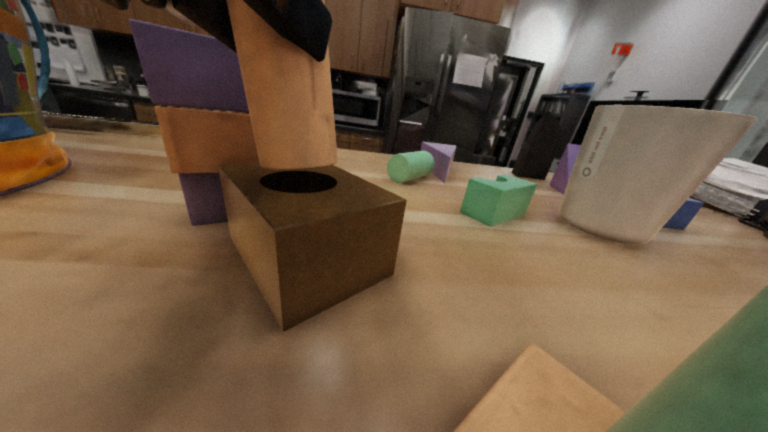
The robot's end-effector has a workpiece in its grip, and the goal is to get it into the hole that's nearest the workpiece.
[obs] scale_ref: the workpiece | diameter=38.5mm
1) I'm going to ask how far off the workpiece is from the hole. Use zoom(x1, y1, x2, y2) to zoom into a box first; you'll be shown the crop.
zoom(160, 0, 450, 290)
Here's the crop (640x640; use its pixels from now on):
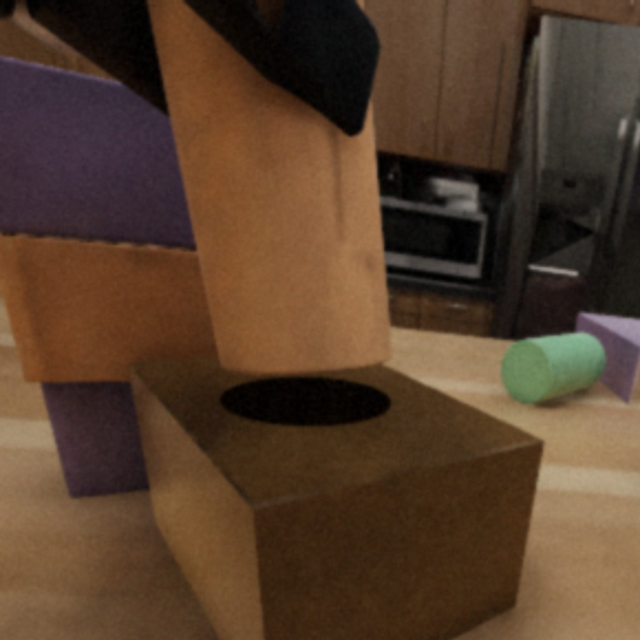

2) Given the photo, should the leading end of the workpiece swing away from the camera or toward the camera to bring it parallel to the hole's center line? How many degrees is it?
6° away

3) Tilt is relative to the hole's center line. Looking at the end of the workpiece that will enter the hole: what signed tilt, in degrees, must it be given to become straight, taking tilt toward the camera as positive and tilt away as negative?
-6°

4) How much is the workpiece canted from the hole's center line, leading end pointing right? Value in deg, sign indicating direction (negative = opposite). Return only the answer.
6
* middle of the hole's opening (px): (310, 398)
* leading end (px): (311, 360)
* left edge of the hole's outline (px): (220, 396)
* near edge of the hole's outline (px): (310, 426)
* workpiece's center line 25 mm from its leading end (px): (295, 246)
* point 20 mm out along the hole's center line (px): (307, 314)
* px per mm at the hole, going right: 4.3
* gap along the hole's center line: 9.3 mm
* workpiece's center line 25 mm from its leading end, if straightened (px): (307, 247)
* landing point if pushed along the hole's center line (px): (312, 398)
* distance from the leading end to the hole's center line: 0.5 mm
